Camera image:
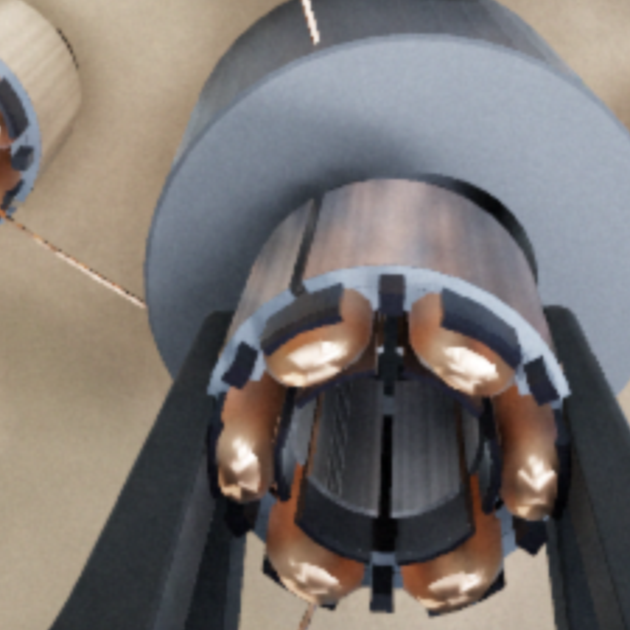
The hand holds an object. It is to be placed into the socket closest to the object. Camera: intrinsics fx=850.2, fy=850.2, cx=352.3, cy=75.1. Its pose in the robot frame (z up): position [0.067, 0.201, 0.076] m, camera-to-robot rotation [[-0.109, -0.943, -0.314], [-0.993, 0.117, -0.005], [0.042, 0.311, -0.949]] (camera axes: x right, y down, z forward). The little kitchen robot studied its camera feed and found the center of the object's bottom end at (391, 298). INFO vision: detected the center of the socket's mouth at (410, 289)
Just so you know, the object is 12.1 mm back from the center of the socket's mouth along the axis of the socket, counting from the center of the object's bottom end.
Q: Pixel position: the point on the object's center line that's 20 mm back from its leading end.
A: (388, 387)
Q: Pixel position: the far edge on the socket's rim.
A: (428, 395)
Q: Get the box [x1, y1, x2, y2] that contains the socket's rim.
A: [281, 172, 537, 396]
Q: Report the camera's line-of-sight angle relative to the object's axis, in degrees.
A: 28
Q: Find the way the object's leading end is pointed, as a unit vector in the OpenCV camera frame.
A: [0.06, -0.24, 0.97]
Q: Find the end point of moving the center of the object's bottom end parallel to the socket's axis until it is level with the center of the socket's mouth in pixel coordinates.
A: (384, 252)
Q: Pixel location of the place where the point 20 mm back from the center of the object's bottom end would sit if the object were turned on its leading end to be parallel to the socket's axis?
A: (407, 399)
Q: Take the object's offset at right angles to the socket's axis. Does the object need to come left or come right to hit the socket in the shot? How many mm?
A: Right, 3 mm
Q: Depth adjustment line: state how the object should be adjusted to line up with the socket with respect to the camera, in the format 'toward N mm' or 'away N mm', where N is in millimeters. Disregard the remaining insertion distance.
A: away 7 mm
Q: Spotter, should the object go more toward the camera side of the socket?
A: No
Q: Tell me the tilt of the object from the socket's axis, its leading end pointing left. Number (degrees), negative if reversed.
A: -5
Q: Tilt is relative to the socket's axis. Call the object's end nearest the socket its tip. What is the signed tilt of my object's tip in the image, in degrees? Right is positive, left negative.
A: 5°
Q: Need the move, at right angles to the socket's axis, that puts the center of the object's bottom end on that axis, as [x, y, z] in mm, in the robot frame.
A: [-6.8, -3.2, 0.0]
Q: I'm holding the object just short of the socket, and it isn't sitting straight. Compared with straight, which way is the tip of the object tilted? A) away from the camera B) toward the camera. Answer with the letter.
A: A
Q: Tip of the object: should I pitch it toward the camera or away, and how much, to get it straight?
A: Toward, 5°
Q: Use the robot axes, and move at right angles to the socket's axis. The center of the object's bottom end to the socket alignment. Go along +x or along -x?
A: -x
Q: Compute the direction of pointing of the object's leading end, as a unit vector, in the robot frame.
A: [-0.09, -0.09, -0.99]
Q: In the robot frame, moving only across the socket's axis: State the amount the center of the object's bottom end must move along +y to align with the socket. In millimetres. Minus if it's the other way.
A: -3
